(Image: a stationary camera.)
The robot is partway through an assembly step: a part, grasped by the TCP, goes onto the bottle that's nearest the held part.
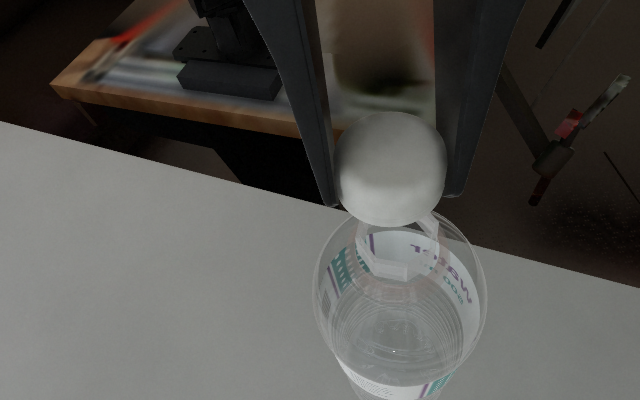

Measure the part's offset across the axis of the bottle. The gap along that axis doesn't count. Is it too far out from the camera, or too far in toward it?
Too far out from the camera, 9 mm.
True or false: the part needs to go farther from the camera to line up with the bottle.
False
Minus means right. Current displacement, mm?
2 mm
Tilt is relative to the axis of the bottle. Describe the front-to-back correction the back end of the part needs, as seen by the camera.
Leaning away from the camera
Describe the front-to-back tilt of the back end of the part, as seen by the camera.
Leaning toward the camera
